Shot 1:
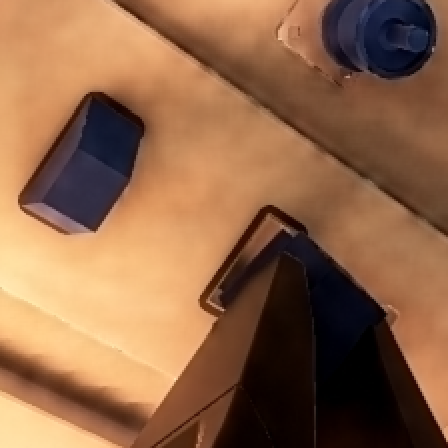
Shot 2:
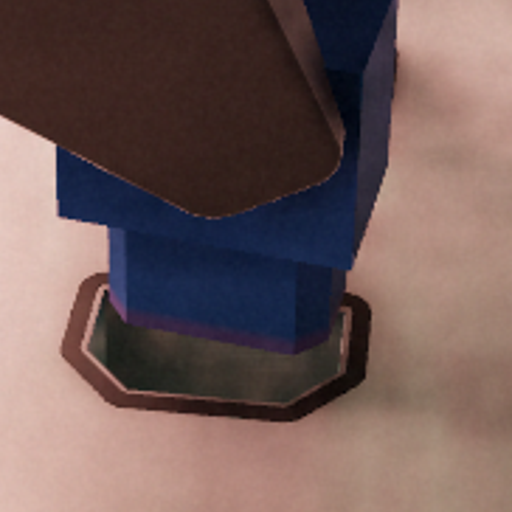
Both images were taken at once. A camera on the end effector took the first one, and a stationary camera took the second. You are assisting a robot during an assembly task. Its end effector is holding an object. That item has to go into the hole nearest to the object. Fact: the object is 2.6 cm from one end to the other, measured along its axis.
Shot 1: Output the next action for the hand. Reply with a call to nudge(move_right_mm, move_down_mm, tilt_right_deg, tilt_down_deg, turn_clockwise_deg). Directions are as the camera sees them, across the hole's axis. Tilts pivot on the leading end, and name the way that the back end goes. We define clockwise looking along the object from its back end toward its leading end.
nudge(0.1, 0.7, 0, 0, 0)

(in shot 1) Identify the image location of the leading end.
[266, 276]

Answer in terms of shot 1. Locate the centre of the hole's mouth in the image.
[261, 272]

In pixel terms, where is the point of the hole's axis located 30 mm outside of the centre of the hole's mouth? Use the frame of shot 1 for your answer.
[313, 347]

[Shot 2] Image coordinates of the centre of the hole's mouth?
[215, 345]

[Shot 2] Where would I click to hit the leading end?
[224, 302]

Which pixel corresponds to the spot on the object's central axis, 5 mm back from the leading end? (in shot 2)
[225, 249]

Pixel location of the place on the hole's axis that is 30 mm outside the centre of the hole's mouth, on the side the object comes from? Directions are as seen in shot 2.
[225, 2]

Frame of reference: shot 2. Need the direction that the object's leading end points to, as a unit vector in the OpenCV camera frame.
[-0.05, 0.90, 0.43]

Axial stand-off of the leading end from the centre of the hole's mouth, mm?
3.7 mm

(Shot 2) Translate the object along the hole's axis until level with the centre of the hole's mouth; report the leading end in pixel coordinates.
[223, 341]

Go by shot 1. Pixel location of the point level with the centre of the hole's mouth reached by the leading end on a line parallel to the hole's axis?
[260, 268]

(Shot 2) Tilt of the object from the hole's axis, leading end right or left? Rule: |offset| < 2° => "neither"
neither
